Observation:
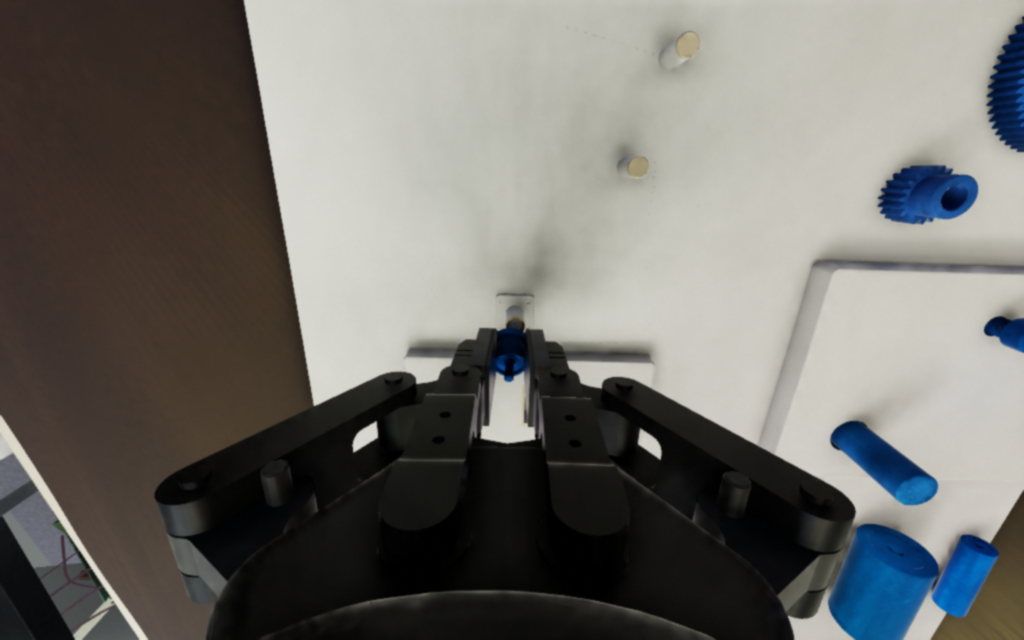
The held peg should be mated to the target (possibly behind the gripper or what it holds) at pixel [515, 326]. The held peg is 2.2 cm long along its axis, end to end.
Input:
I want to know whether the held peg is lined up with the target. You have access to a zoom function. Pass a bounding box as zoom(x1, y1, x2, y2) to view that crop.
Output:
zoom(450, 290, 550, 390)
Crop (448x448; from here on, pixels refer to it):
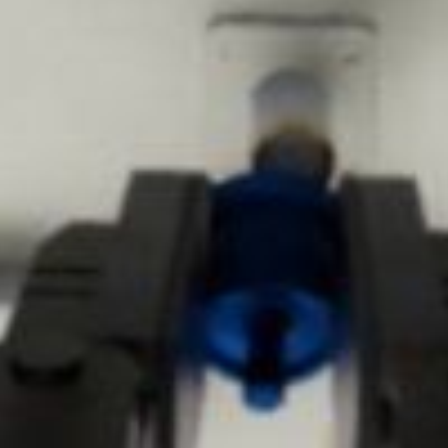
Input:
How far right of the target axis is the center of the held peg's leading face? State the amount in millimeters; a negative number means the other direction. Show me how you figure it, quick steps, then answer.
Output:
Leading end at (273, 220), target at (292, 163)
Gap along the axis ≈ 3.3 mm
Pushed straight on, it lands at (273, 206)
Its miss has a component of 18.5 px left
Scale that way ≈ 10.57 px/mm
Offset = 18.5 / 10.57 = 1.8 mm
Answer: -1.8
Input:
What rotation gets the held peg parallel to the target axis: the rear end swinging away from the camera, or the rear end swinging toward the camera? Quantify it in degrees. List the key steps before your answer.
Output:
If it were straight, the held peg would be seen about 24° from end-on
It's seen about 44° from end-on
Its rear end leans 44 - 24 = 20° away from the camera, so its leading end points toward the camera
Answer: toward, 20°
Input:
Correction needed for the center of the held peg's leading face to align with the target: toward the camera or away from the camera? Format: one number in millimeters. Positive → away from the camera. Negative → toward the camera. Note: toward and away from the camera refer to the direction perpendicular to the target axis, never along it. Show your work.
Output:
Leading end at (273, 220), target at (292, 163)
Gap along the axis ≈ 3.3 mm
Pushed straight on, it lands at (273, 206)
Its miss has a component of 43.0 px away from the camera
Scale that way ≈ 9.76 px/mm
Offset = 43.0 / 9.76 = 4.4 mm
Answer: -4.4
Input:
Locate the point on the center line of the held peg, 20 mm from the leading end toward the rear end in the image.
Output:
(266, 383)
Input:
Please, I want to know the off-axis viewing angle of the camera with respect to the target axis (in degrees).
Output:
22°
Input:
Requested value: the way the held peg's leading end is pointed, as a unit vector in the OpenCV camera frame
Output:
[0.03, -0.66, 0.75]
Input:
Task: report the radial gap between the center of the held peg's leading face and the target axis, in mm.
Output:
4.7 mm
